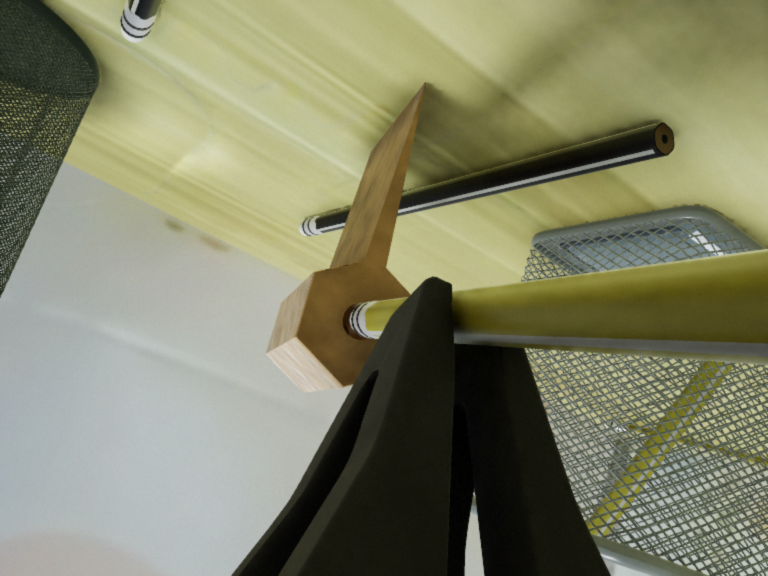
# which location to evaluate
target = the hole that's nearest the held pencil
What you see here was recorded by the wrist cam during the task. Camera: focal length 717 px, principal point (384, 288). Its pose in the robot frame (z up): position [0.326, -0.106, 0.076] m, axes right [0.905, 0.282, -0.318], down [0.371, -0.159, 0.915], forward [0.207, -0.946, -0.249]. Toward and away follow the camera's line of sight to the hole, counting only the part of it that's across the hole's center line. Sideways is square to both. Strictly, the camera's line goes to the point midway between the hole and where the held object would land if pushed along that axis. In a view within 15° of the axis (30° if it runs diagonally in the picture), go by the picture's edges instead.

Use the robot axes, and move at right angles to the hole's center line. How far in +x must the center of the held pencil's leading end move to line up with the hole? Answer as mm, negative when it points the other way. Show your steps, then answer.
Move down in the image ≈ 0.1 mm, along [0.71, 0.00, 0.71]
Move away from the camera ≈ 0.0 mm, along [0.71, 0.00, -0.71]
x: 0.1 × 0.71 + 0.0 × 0.71 = 0.1 mm
So: 0.1
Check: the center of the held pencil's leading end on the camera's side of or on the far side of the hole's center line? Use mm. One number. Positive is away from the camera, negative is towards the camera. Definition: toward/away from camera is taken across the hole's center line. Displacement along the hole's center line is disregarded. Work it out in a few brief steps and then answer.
Leading end at (363, 320), hole at (361, 321)
Gap along the axis ≈ 2.1 mm
Pushed straight in, it lands at (361, 321)
Its miss has a component of 0.1 px away from the camera
Scale that way ≈ 4.19 px/mm
Offset = 0.1 / 4.19 = 0.0 mm
So: 0.0
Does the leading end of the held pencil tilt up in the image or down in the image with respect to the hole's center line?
Up
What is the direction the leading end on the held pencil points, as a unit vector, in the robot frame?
[-0.01, -0.99, -0.11]
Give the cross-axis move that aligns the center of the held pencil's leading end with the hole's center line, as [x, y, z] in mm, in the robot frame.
[0.0, 0.0, 0.1]
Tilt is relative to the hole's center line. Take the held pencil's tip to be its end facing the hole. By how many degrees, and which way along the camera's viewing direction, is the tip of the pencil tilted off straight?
4° away from the camera
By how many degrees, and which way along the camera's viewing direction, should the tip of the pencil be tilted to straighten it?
4° toward the camera
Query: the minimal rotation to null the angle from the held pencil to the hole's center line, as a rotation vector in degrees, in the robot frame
[-7, 0, 1]
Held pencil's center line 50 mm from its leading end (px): (433, 317)
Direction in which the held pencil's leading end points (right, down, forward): [-0.25, 0.05, 0.97]
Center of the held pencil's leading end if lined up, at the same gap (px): (363, 320)
